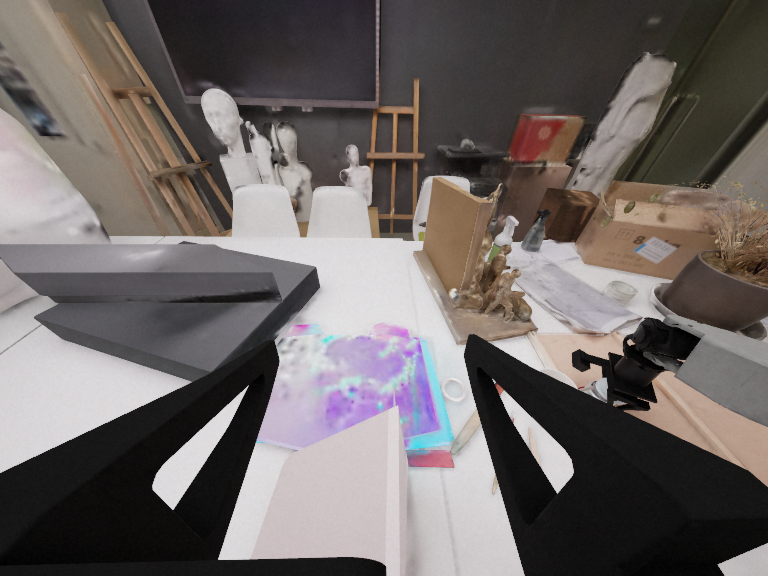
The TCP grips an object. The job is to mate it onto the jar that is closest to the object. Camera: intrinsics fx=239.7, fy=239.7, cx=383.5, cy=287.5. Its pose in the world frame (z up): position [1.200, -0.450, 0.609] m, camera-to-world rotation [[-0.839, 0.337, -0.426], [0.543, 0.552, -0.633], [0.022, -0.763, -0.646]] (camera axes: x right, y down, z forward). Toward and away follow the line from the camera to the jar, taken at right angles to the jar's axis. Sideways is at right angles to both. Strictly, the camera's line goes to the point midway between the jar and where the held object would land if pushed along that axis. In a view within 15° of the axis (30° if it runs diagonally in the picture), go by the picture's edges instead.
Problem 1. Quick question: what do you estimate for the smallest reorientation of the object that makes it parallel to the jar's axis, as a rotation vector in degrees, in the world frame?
[1, -1, 0]
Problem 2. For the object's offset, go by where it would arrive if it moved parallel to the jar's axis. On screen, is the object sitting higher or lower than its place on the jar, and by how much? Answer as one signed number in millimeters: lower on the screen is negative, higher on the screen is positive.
-7.0 mm
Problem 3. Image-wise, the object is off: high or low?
Low
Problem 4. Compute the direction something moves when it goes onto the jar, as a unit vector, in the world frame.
[0.00, 0.00, -1.00]
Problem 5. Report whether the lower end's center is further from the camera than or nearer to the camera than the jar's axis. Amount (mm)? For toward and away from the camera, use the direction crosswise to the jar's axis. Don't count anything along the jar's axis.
Can't tell exactly from this view: probably between 6.0 mm nearer and 8.0 mm further. I'd look again from closer, or from another side.
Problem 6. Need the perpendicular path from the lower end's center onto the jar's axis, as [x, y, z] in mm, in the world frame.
[3.5, -7.4, 0.0]
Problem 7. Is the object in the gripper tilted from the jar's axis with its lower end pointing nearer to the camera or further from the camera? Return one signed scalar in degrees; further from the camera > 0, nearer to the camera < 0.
1
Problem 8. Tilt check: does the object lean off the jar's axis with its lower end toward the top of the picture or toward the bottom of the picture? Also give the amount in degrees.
Up, 1°
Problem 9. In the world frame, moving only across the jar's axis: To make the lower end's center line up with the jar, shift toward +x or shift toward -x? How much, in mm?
Can't tell exactly from this view: somewhere between 8.0 mm -x and 7.0 mm +x. A closer look or another angle would help.
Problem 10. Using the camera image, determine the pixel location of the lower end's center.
(610, 391)
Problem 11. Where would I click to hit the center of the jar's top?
(605, 390)
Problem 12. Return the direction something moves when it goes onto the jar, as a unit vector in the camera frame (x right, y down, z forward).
[-0.02, 0.76, 0.65]
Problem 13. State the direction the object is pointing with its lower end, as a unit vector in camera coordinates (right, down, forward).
[-0.01, 0.75, 0.66]
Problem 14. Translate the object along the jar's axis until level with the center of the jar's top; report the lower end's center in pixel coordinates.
(609, 392)
